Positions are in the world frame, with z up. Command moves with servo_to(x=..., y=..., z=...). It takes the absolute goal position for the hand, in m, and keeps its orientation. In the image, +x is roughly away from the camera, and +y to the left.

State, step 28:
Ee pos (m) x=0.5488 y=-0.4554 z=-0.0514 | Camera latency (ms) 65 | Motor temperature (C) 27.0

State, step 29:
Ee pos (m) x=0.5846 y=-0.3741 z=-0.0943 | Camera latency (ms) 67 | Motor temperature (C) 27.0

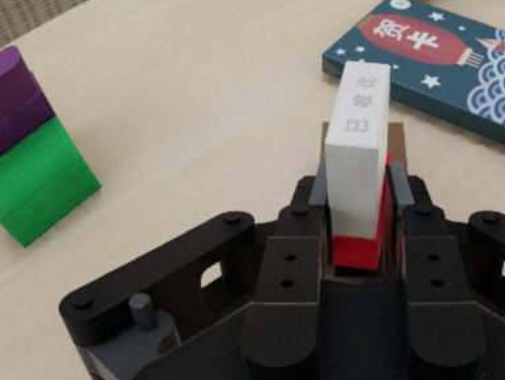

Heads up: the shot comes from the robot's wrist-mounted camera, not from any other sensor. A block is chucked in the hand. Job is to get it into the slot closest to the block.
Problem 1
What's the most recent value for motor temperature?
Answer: 27.0 C
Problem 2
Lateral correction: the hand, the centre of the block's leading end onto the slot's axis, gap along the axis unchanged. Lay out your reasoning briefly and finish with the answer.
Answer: Now at x=0.5846 y=-0.3741 z=-0.0943
Move by x=-0.0002 y=0.0002 z=0.0000
x: 0.5846 - 0.0002 = 0.5844
y: -0.3741 + 0.0002 = -0.3739
z: -0.0943 + 0.0000 = -0.0943
Answer: servo_to(x=0.5844, y=-0.3739, z=-0.0943)
